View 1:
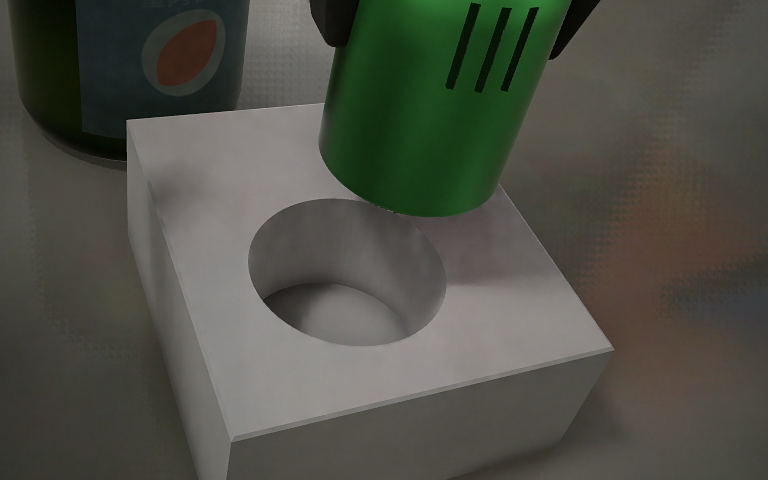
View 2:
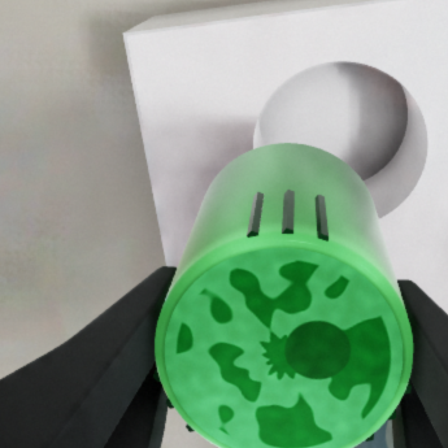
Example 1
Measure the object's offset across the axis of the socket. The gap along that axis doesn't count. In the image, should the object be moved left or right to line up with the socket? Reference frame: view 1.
Left
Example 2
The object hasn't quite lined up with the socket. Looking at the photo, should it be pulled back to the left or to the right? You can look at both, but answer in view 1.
It should be pulled back to the left.
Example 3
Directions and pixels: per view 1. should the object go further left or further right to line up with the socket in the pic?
further left
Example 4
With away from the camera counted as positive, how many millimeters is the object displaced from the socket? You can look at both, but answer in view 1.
15 mm
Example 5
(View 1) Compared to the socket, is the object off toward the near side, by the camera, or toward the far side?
Toward the far side, 15 mm.
